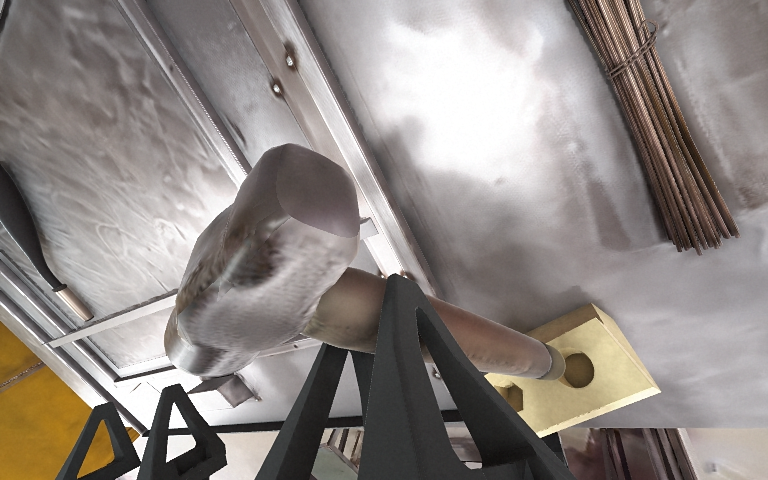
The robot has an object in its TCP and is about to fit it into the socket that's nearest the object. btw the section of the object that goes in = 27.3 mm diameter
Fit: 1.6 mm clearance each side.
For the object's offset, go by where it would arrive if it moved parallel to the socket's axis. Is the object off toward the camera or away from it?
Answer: away
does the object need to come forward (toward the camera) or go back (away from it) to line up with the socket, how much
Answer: forward, 11.0 mm
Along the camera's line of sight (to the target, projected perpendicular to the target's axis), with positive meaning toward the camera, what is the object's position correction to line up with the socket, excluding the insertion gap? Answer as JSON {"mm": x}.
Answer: {"mm": 11.0}
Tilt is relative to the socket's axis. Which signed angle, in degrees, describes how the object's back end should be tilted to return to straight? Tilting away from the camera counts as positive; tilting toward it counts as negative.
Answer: +2°
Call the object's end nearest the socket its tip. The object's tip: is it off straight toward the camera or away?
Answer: Away, by 2°.
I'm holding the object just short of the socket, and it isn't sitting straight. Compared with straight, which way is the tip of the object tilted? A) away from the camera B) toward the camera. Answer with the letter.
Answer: A
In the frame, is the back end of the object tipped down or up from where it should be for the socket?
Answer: down
